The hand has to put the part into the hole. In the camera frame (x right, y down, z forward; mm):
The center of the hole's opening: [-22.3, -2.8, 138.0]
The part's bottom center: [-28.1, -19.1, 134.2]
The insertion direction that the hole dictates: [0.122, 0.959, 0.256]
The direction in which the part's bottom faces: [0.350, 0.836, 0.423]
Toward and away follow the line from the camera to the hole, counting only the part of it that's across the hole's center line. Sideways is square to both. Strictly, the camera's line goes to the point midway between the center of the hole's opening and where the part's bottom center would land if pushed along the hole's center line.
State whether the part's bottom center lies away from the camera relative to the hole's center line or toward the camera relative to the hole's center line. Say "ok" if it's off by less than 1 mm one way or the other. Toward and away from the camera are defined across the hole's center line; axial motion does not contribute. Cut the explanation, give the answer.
Away

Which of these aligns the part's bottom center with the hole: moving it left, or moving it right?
Right

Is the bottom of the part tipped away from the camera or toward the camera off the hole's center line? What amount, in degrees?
8° away

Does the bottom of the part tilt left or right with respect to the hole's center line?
Right
